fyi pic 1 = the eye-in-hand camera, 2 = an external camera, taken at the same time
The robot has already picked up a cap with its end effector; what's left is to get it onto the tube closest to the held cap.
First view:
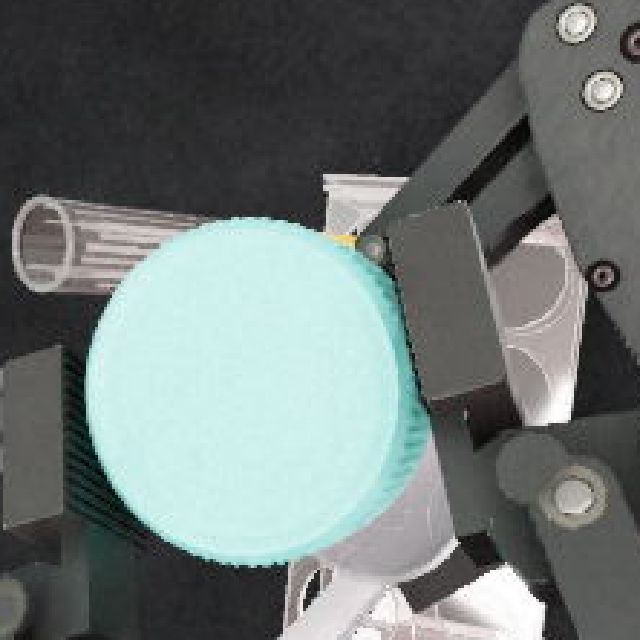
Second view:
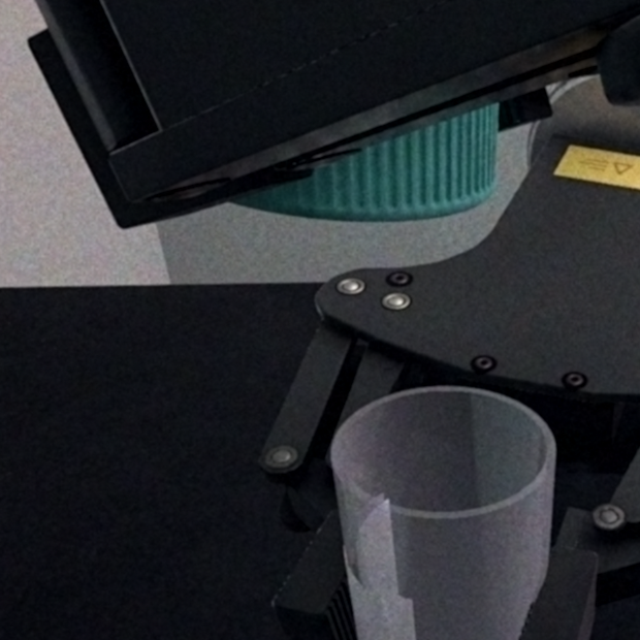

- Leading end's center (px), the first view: [277, 391]
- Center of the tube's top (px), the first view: [374, 486]
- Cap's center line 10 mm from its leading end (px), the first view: [248, 392]
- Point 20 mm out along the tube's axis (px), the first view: [332, 506]
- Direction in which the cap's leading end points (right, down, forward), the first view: [0.27, -0.04, 0.96]
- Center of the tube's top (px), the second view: [446, 445]
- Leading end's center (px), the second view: [340, 169]
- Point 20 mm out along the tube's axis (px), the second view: [441, 304]
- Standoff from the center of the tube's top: 31.4 mm
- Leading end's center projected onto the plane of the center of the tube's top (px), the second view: [365, 404]
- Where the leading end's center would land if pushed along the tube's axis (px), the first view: [355, 386]
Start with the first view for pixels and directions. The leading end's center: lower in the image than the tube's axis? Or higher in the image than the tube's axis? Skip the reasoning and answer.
Higher
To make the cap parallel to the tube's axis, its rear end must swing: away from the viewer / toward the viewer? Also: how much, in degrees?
4° away
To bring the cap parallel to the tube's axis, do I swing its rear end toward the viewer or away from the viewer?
Away
